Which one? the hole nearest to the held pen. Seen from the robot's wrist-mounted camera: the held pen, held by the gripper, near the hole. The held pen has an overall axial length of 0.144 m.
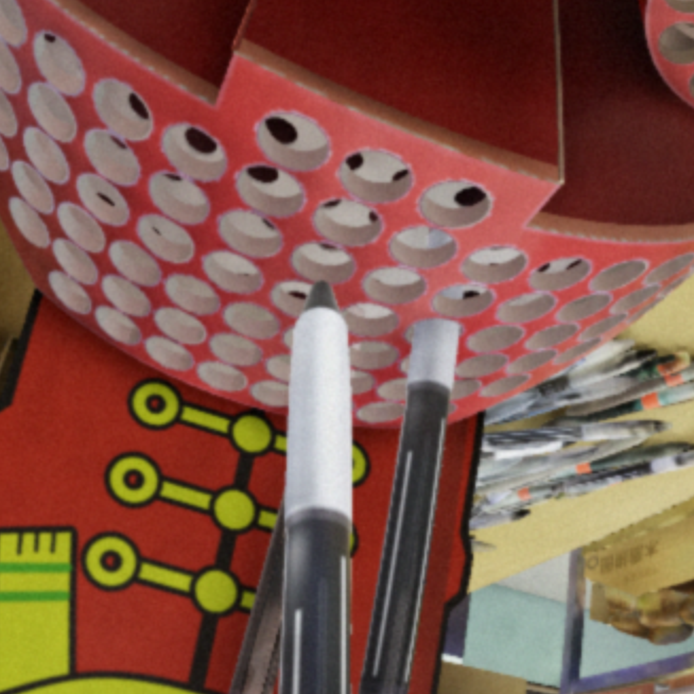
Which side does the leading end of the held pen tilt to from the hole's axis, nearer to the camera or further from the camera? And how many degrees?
Further, 14 degrees
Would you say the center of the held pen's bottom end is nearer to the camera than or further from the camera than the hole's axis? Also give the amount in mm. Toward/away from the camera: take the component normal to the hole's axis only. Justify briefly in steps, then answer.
Leading end at [321, 284], hole at [322, 263]
Gap along the axis ≈ 7.9 mm
Pushed straight in, it lands at [327, 254]
Its miss has a component of 9.3 px nearer to the camera
Scale that way ≈ 2.94 px/mm
Offset = 9.3 / 2.94 = 3.2 mm
Final answer: Nearer, 3.2 mm
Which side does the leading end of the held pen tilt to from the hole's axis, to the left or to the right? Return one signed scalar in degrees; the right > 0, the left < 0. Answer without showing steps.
-7
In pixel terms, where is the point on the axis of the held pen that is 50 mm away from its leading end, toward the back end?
[318, 487]
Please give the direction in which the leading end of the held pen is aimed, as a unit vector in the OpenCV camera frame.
[0.04, -0.74, 0.67]
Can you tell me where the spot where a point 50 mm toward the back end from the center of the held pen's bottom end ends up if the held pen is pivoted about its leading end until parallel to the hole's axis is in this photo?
[274, 515]
